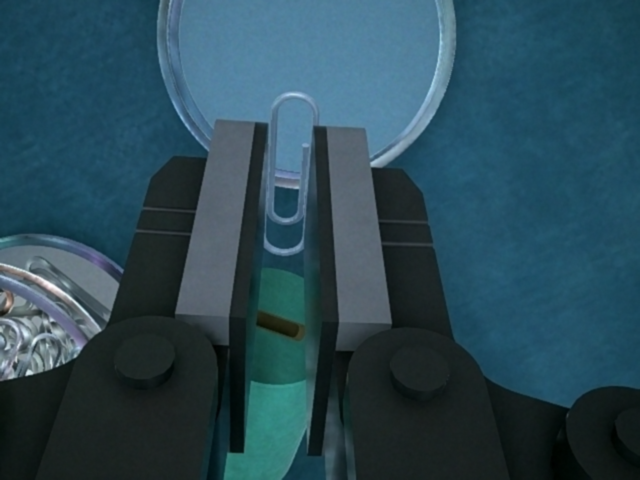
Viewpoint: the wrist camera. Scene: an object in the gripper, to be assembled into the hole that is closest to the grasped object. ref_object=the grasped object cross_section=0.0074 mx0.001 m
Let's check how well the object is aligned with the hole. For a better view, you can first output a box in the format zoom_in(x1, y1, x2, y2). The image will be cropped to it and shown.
zoom_in(110, 60, 450, 400)
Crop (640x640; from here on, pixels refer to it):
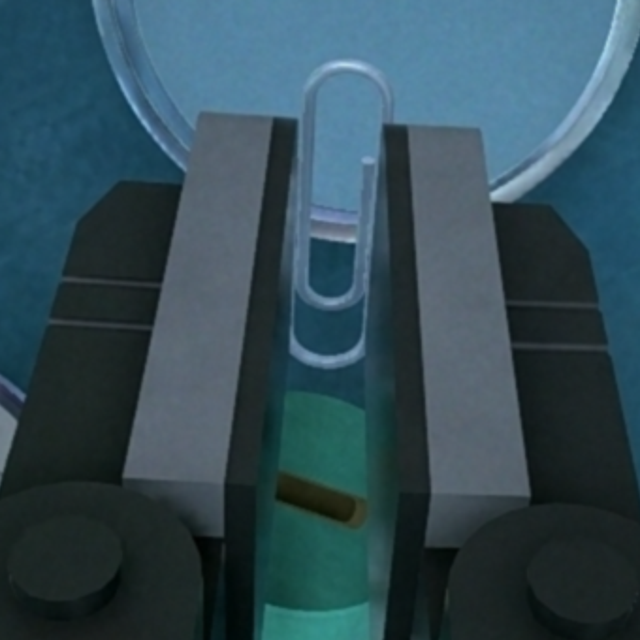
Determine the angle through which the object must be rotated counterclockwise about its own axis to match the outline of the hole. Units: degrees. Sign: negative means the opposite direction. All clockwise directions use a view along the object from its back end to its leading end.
-13
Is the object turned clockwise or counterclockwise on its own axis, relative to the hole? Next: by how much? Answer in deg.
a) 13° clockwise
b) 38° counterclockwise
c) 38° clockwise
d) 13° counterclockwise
d
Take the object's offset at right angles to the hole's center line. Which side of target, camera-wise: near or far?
Far.
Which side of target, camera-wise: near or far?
Far.
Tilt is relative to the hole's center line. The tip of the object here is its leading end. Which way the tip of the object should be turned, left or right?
It should be turned to the left.
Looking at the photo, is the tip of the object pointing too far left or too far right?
It's pointing too far right.
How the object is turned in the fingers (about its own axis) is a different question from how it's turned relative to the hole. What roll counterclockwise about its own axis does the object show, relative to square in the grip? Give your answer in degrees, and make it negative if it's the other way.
-1
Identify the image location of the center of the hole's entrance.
[303, 494]
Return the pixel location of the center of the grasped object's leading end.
[325, 366]
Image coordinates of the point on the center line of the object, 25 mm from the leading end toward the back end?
[341, 97]
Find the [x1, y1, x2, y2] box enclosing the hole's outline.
[247, 464, 359, 525]
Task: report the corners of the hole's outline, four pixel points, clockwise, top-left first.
[257, 464], [359, 500], [350, 525], [247, 489]
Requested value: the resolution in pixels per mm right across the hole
11.9
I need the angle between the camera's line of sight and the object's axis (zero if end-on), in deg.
48°
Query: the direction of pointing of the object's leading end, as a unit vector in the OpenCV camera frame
[-0.07, 0.75, 0.65]
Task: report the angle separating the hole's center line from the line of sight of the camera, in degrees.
37°
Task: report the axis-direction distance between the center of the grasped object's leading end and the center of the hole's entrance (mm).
11.8 mm
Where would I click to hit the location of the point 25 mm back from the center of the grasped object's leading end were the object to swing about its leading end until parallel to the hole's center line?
[391, 127]
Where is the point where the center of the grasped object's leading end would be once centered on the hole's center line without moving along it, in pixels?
[328, 407]
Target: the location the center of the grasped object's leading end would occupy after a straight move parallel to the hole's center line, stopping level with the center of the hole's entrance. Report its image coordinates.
[301, 454]
